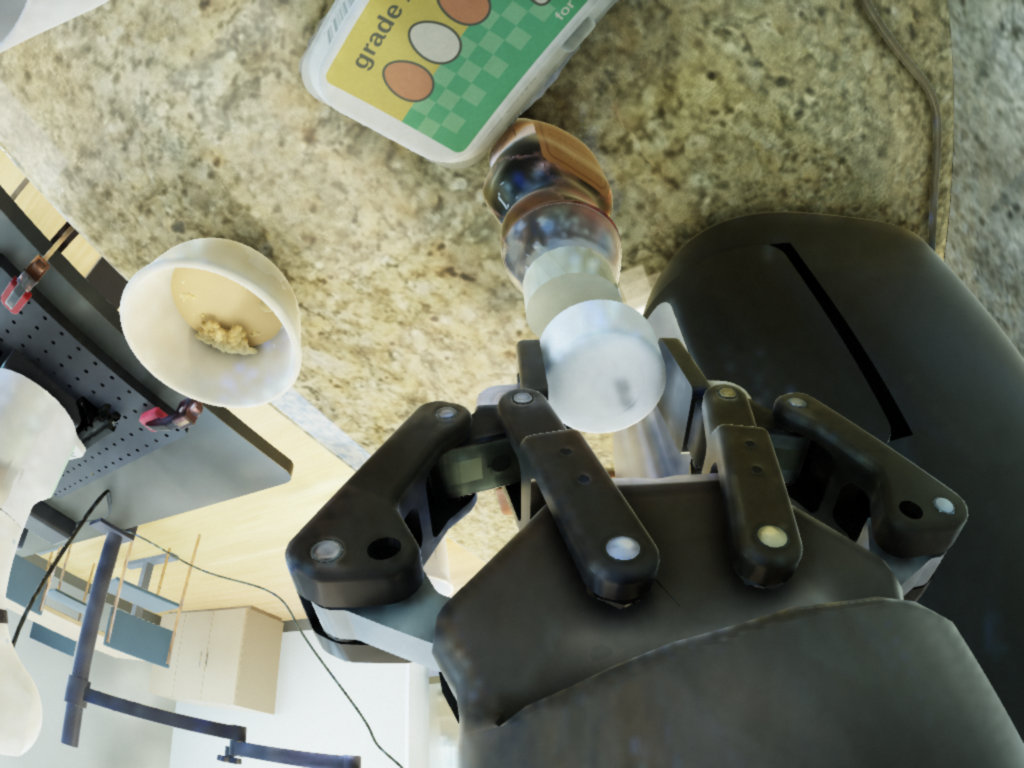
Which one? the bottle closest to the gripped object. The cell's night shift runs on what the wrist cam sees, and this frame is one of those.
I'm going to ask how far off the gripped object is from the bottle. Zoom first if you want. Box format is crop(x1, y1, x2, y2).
crop(480, 210, 680, 410)
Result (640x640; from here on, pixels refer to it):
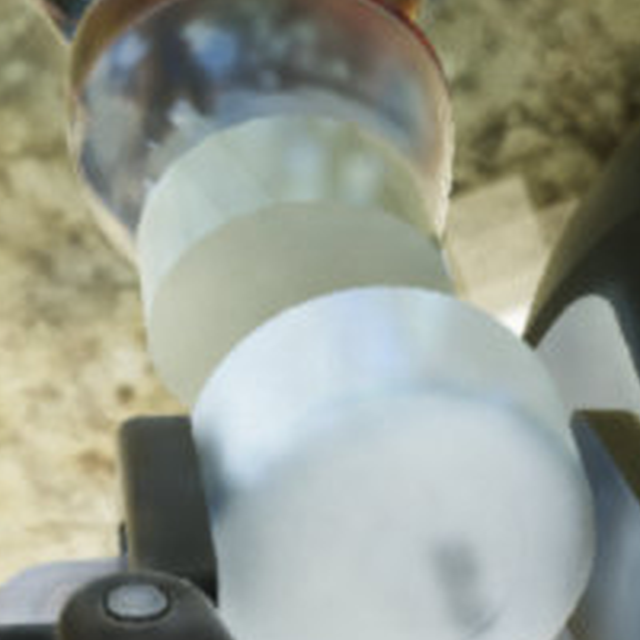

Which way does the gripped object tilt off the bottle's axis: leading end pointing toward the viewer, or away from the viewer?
away

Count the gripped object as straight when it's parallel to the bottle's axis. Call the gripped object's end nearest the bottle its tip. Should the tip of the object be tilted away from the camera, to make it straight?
No

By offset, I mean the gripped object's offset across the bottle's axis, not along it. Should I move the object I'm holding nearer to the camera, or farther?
I should move it nearer.

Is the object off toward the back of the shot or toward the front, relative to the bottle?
Toward the back

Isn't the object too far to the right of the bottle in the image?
Yes
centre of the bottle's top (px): (301, 326)
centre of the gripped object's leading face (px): (375, 461)
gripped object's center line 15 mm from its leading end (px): (395, 539)
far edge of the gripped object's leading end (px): (407, 614)
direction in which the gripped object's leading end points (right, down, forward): [0.01, -0.55, 0.83]
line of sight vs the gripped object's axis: 32 degrees
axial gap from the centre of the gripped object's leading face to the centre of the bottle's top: 19.9 mm
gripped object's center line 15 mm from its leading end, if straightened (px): (399, 569)
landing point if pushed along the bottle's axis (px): (346, 338)
